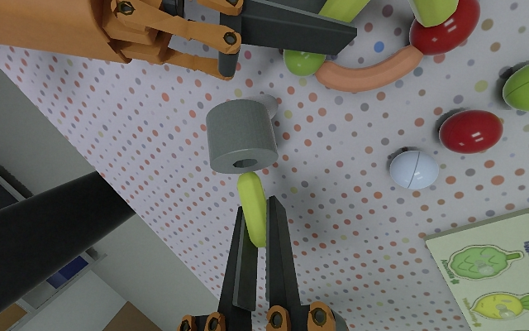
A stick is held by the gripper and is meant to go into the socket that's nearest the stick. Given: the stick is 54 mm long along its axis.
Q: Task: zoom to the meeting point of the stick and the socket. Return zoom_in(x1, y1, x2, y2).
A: zoom_in(160, 150, 310, 300)
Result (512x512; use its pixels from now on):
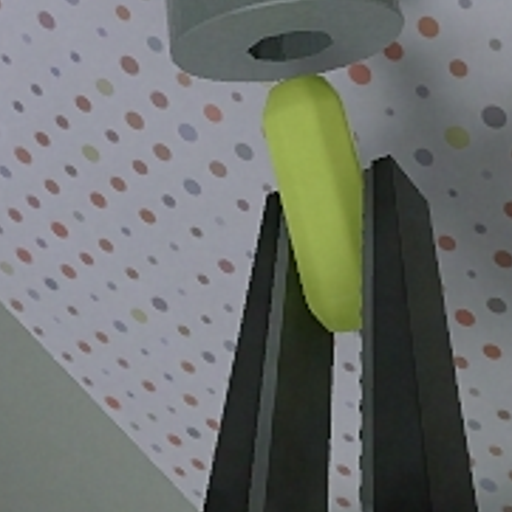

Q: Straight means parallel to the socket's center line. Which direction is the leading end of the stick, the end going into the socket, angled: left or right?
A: left

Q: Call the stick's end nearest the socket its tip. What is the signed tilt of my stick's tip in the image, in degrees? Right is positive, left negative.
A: -6°

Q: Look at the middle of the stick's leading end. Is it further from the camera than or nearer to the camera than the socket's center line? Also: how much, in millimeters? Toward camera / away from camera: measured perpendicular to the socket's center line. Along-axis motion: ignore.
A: 1.8 mm further

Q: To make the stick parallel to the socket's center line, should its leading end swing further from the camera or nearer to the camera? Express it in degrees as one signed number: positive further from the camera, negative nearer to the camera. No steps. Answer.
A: +3

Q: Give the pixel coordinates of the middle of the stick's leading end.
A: (296, 81)

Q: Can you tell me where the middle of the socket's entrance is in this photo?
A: (290, 46)

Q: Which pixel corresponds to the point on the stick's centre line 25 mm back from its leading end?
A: (324, 190)

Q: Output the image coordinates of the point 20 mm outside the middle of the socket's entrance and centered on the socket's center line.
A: (304, 132)

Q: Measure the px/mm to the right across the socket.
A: 4.4

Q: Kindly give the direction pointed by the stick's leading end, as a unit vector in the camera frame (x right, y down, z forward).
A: [-0.27, -0.93, 0.24]

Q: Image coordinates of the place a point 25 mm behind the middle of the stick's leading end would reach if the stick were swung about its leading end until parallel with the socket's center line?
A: (313, 191)

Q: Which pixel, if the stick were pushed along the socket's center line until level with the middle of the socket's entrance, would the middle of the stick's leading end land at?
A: (290, 49)

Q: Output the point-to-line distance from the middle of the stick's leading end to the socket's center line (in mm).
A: 1.8
